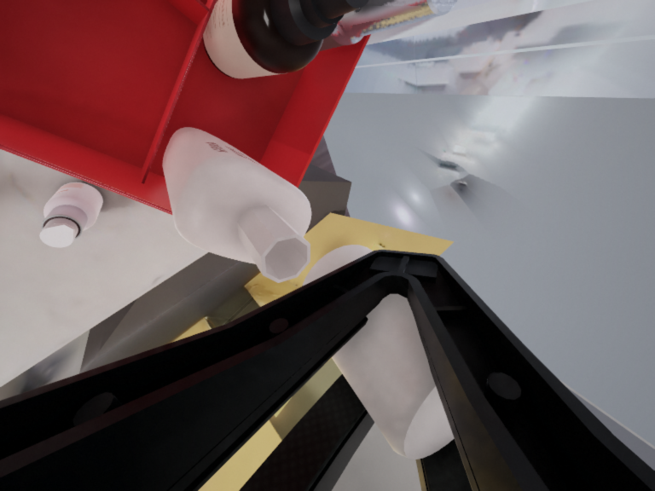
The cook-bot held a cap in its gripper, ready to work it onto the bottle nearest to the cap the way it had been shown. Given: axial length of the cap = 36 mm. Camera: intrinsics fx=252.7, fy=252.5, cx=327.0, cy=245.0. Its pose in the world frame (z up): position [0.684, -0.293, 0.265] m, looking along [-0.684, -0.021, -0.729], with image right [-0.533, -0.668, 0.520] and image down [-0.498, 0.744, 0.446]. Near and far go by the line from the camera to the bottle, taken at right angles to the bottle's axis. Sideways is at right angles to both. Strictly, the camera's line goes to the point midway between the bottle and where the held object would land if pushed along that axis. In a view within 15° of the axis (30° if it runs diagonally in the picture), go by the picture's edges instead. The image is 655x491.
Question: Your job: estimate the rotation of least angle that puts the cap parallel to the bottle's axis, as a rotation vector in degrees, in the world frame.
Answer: [-1, -7, 0]
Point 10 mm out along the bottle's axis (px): (299,273)

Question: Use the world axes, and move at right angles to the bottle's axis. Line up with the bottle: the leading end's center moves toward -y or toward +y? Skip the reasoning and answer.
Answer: +y
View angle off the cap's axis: 45.1 degrees
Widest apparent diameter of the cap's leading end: 95 px
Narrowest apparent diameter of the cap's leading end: 68 px
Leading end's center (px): (343,288)

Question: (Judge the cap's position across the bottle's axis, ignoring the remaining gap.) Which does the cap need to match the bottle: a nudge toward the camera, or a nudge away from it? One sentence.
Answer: It needs a nudge away from the camera.

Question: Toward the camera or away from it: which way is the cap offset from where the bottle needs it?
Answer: Toward

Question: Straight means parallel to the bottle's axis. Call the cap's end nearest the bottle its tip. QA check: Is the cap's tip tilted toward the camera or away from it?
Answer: The tip is tilted 7.4° away from the camera.

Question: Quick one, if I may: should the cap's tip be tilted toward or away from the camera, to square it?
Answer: Toward
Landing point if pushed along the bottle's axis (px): (295,240)
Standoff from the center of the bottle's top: 30.8 mm
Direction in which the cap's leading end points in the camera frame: [-0.46, -0.37, 0.81]
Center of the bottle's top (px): (287,259)
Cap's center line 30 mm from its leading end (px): (429,373)

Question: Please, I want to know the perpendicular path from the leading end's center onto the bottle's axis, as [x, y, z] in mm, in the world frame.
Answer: [-3.0, 7.4, 0.0]

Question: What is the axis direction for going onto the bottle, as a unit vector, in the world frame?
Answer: [0.00, 0.00, -1.00]
